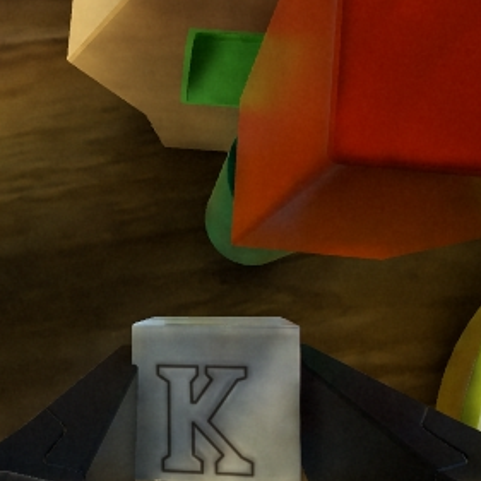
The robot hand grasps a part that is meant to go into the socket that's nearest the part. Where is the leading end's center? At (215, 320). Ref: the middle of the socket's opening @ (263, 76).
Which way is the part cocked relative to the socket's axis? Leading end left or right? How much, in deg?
left, 5°
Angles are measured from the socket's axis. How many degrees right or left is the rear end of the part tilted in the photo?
5° right.
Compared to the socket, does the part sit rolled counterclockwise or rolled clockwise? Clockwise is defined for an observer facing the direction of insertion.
counterclockwise
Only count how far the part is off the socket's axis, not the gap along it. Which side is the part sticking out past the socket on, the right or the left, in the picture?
left
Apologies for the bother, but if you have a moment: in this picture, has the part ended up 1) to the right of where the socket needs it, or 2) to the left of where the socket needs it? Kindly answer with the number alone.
2
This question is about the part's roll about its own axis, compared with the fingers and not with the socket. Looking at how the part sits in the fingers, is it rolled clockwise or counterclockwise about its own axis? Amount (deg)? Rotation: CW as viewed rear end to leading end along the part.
counterclockwise, 8°
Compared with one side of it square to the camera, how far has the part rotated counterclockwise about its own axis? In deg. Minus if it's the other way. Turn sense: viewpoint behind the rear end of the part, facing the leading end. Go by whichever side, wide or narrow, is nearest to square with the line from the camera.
1
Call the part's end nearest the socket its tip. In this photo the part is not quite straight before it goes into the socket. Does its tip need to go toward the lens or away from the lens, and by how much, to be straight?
Away from the lens, 3°
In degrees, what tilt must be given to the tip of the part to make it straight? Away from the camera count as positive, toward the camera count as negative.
+3°
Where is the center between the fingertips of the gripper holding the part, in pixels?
(206, 368)
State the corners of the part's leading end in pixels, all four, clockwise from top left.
(130, 323), (153, 316), (282, 316), (300, 325)
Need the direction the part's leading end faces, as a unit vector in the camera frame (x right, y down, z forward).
[0.00, -1.00, 0.02]
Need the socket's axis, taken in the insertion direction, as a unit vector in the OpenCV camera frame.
[0.08, -0.99, 0.06]
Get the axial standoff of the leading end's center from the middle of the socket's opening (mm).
51 mm
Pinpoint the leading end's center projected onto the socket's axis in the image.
(245, 322)
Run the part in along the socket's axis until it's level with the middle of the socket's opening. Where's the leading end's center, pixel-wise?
(234, 77)
